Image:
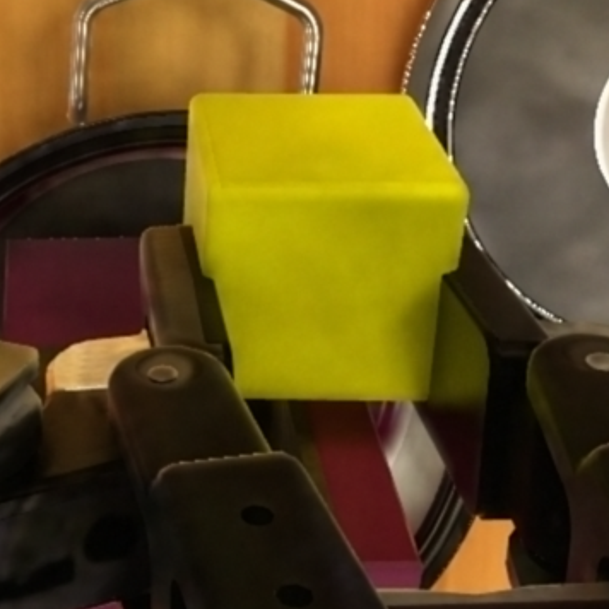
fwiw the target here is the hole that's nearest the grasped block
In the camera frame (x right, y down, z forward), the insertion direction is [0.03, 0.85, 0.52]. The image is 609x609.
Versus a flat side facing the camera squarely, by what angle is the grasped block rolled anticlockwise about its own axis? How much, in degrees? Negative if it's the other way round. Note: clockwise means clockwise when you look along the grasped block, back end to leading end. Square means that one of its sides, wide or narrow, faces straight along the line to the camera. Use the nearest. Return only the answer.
+12

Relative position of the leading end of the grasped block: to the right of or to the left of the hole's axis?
Right

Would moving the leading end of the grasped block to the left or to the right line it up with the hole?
Left

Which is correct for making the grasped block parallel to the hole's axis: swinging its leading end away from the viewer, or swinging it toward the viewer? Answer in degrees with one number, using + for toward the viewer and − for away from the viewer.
-5

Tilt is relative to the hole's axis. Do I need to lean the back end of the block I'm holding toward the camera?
Yes.

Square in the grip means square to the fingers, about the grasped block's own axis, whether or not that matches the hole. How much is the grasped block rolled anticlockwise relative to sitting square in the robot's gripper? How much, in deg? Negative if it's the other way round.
-1

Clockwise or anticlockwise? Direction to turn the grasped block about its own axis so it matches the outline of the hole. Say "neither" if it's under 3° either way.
neither

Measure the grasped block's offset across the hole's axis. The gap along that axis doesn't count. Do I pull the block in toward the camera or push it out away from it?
Pull it in toward the camera, 10 mm.
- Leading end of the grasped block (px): (298, 339)
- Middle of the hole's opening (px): (172, 430)
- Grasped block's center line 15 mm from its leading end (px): (309, 238)
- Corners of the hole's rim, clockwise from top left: (49, 356), (275, 352), (317, 518), (50, 522)
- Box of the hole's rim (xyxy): [49, 352, 317, 522]
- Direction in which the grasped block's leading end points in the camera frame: [0.01, 0.90, 0.45]
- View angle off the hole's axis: 49°
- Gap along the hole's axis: 9 mm
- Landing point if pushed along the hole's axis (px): (293, 393)
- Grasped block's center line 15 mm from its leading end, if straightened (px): (308, 243)
